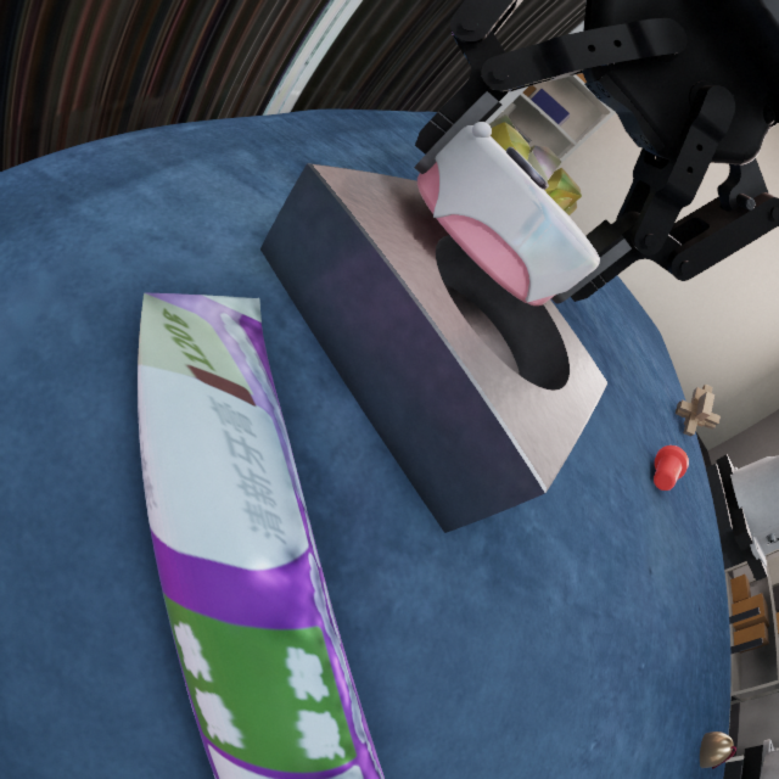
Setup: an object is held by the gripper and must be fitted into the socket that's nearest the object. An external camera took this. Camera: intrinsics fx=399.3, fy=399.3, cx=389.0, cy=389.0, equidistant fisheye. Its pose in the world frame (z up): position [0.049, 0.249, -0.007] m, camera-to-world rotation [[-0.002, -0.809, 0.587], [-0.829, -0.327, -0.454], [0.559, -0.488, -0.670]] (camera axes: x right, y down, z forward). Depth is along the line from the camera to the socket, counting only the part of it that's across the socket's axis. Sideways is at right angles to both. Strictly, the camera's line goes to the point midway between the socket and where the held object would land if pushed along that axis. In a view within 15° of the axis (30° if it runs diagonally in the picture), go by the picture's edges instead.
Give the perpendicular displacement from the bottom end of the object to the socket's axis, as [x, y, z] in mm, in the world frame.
[-21.0, -17.0, 0.0]

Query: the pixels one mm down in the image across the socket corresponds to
2.7

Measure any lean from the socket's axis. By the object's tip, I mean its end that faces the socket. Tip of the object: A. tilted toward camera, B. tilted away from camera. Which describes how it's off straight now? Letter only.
A

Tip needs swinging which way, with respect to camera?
Away from the camera.

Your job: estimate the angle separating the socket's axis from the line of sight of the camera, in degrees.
68.8°

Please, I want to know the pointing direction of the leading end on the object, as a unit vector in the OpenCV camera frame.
[-0.62, 0.51, 0.60]

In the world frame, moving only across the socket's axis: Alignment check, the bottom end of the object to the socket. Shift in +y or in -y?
-y

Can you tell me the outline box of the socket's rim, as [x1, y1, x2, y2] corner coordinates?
[435, 235, 569, 390]

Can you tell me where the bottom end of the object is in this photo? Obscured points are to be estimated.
(482,238)

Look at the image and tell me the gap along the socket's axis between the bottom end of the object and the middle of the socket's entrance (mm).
7.9 mm

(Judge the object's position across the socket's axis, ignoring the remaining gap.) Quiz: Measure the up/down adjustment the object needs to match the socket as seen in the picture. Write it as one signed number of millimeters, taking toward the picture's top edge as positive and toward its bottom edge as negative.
-26.0 mm

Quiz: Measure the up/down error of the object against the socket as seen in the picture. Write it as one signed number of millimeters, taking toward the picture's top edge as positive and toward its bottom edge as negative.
+26.0 mm

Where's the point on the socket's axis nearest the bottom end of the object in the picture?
(525,293)

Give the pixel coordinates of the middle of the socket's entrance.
(510,306)

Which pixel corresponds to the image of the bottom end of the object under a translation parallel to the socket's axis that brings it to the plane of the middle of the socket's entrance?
(468,251)

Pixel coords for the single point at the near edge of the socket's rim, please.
(483,342)
